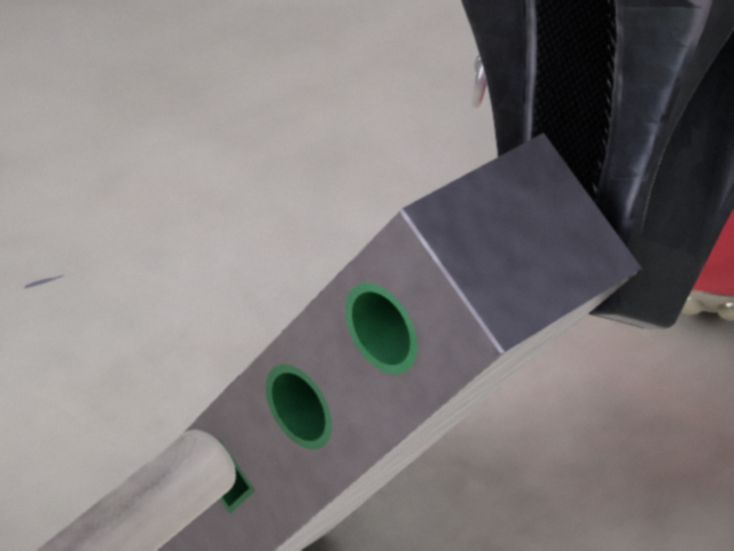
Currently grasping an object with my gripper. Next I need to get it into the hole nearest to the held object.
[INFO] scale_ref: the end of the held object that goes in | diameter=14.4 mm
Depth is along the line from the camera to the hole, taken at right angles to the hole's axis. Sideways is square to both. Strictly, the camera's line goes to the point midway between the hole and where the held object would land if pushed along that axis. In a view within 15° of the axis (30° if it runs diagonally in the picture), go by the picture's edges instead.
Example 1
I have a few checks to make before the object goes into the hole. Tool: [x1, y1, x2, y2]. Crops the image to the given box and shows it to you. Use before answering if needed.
[10, 191, 370, 551]
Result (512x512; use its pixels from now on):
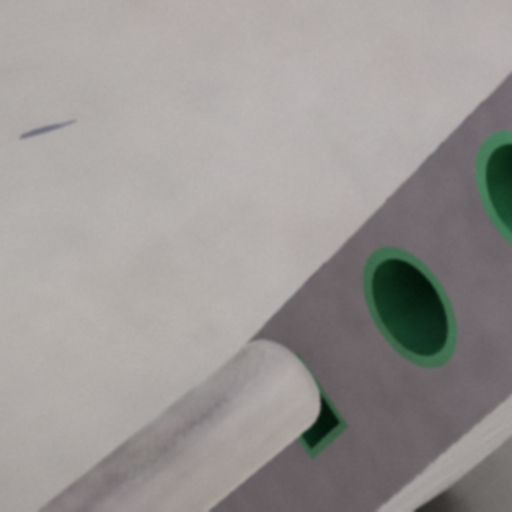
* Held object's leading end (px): (291,374)
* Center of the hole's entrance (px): (409,307)
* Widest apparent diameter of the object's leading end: 98 px
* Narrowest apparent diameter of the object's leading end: 44 px
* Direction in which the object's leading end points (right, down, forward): [0.67, -0.53, 0.53]
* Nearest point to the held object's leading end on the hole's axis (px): (278,384)
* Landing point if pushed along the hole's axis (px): (422,298)

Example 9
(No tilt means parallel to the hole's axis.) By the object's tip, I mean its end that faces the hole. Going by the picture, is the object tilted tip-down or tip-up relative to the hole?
tip-up

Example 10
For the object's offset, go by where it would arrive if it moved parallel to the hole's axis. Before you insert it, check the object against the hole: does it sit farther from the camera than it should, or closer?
Closer

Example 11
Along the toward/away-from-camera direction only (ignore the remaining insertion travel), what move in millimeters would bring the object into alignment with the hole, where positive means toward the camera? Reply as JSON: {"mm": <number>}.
{"mm": -4.0}

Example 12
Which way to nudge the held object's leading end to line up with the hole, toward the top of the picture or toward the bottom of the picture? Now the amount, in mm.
0.2 mm down

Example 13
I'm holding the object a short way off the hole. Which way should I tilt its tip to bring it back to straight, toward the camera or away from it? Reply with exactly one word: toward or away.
away
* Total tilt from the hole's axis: 10°
